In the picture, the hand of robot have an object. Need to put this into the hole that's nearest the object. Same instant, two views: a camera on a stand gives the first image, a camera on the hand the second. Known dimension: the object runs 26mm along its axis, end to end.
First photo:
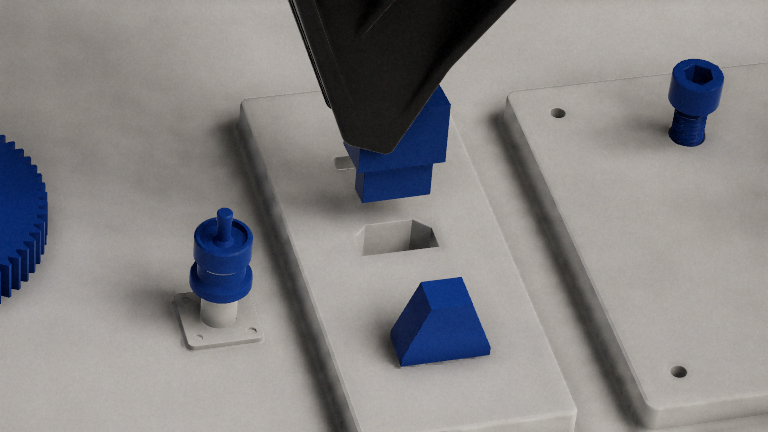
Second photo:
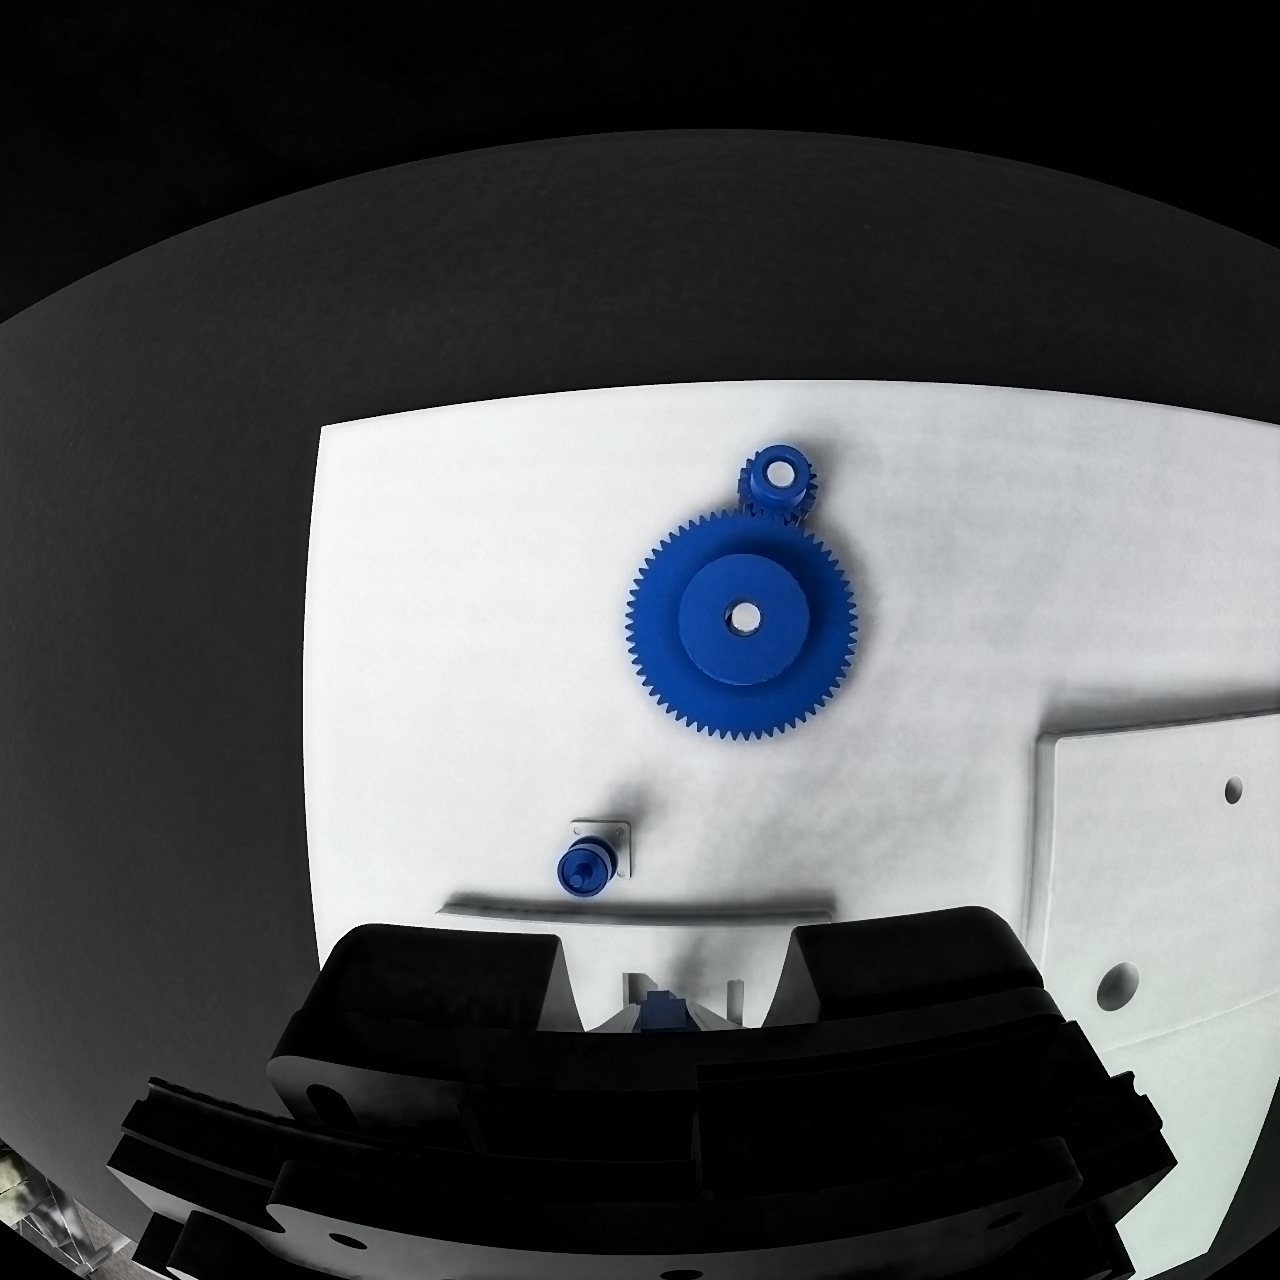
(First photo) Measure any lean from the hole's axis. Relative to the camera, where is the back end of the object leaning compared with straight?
Away from the camera
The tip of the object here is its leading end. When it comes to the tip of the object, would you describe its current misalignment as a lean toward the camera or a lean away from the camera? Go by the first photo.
Toward
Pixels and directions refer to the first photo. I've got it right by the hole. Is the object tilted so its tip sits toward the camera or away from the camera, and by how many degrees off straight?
Tip toward the camera, 6°
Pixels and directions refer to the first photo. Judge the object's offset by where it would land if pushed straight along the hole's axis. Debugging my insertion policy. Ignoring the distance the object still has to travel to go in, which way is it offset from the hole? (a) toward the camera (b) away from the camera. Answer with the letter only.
b
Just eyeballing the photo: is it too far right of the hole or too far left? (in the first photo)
It's too far left.
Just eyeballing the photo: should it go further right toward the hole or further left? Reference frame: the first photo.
It should go further right.
